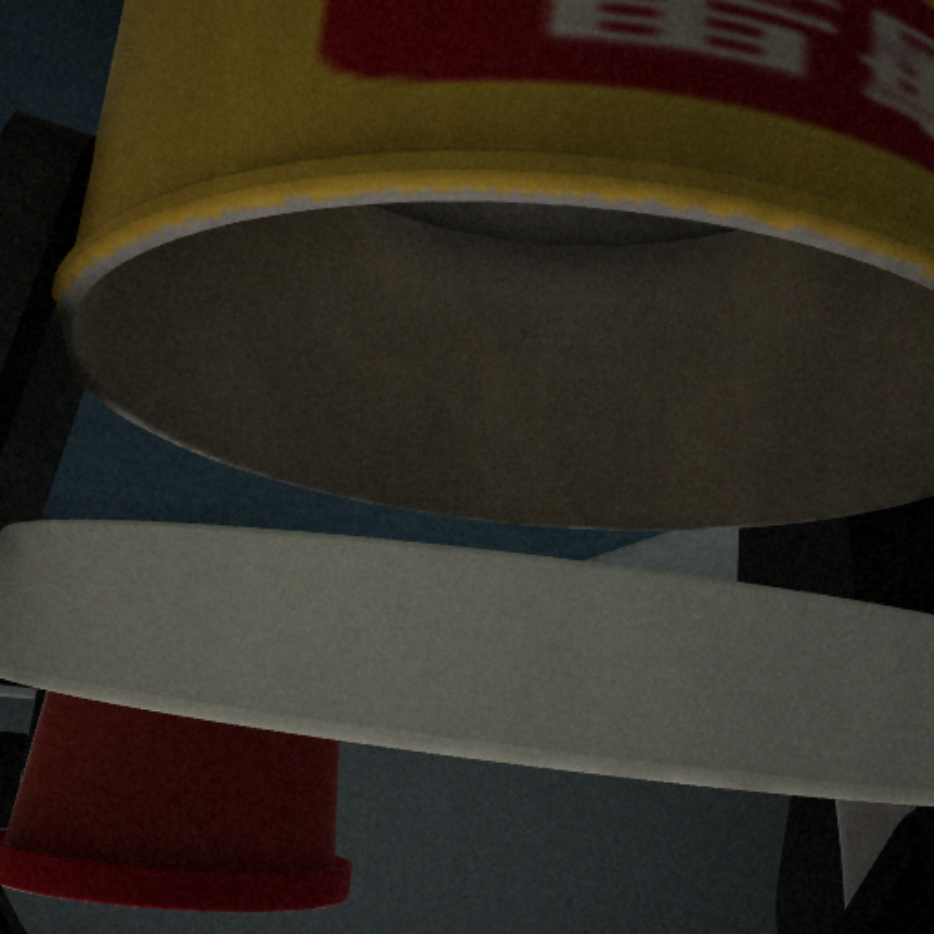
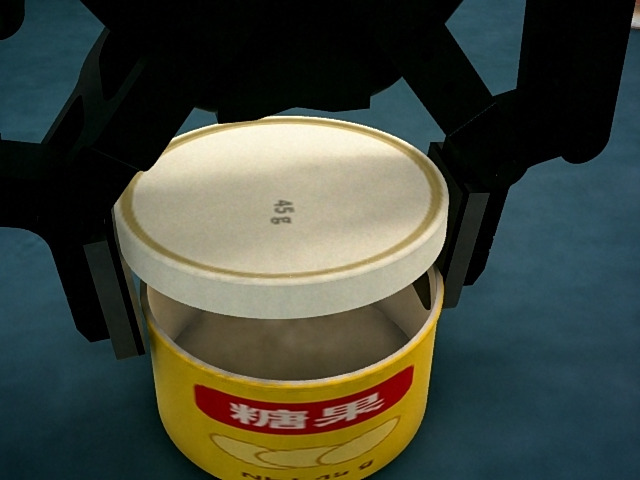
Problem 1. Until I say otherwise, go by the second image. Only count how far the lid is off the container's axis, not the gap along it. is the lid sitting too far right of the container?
no

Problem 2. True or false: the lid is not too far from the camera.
False

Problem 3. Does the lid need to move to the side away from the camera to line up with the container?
No

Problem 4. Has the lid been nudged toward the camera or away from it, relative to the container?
Away from it

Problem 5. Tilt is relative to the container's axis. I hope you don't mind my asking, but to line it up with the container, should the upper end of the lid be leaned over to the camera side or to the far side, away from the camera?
Camera side

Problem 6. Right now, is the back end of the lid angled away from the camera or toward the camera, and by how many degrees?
Away from the camera, 5 degrees
